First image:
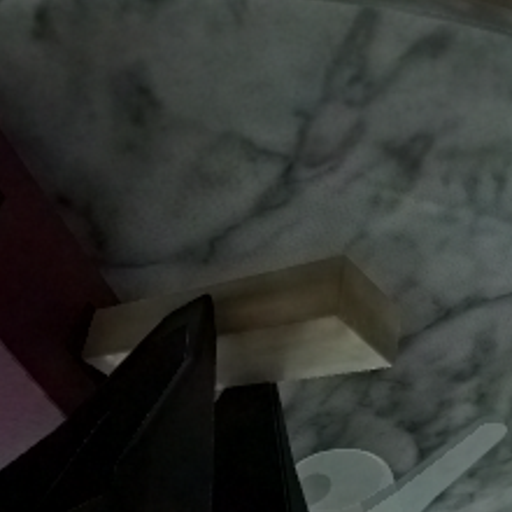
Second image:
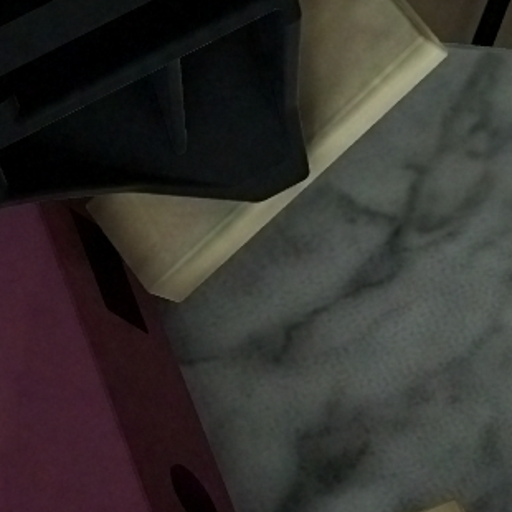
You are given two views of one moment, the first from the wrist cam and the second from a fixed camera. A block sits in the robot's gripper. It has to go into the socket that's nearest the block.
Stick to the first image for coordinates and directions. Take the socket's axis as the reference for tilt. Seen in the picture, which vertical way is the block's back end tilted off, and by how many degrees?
Up, 4°
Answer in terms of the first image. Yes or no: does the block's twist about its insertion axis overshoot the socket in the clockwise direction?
No
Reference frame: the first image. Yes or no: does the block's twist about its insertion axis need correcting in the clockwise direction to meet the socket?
Yes
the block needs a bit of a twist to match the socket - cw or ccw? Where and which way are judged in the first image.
cw
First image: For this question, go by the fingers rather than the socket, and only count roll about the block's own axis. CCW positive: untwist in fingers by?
-14°
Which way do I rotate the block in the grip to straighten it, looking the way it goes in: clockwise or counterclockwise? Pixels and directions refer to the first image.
clockwise
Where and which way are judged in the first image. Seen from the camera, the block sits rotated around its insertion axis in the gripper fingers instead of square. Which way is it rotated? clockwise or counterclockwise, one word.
counterclockwise
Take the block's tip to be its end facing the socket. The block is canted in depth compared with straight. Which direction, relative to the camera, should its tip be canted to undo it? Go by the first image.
Toward the camera
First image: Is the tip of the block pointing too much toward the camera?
No
